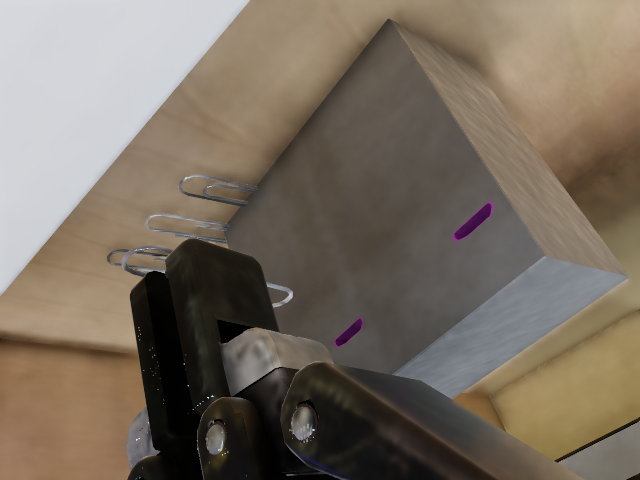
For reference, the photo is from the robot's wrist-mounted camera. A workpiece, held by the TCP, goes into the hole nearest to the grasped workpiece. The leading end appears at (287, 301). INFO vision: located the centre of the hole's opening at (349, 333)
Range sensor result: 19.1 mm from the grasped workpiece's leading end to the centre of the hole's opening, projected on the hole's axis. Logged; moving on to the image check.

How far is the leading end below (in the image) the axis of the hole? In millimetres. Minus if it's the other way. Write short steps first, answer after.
Leading end at (287, 301), hole at (349, 333)
Gap along the axis ≈ 19.1 mm
Pushed straight in, it lands at (341, 306)
Its miss has a component of 26.5 px up in the image
Scale that way ≈ 3.66 px/mm
Offset = 26.5 / 3.66 = 7.2 mm
=> -7.2
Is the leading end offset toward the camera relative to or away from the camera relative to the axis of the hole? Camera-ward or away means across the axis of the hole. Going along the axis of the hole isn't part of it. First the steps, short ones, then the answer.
Leading end at (287, 301), hole at (349, 333)
Gap along the axis ≈ 19.1 mm
Pushed straight in, it lands at (341, 306)
Its miss has a component of 9.4 px away from the camera
Scale that way ≈ 2.49 px/mm
Offset = 9.4 / 2.49 = 3.8 mm
=> away
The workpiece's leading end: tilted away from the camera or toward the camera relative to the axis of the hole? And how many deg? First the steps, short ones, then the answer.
If it were straight, the workpiece would be seen about 52° from end-on
It's seen about 46° from end-on
Its rear end leans 52 - 46 = 6° toward the camera, so its leading end points away from the camera
=> 6° away
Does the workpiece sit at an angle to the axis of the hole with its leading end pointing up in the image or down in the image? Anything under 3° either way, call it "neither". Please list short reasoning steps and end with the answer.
Leading end at (287, 301)
30 mm back along its center line: (194, 276)
If it were straight, that would be at (183, 290)
The difference has a component of 15.1 px up in the image
At about 4.45 px/mm, that's 15.1 / 4.45 = 3.4 mm
Its rear end leans asin(3.4 / 30) = 7° that way, so its leading end points down in the image
=> down
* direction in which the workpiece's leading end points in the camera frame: [0.66, 0.26, 0.71]
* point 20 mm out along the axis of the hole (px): (291, 330)
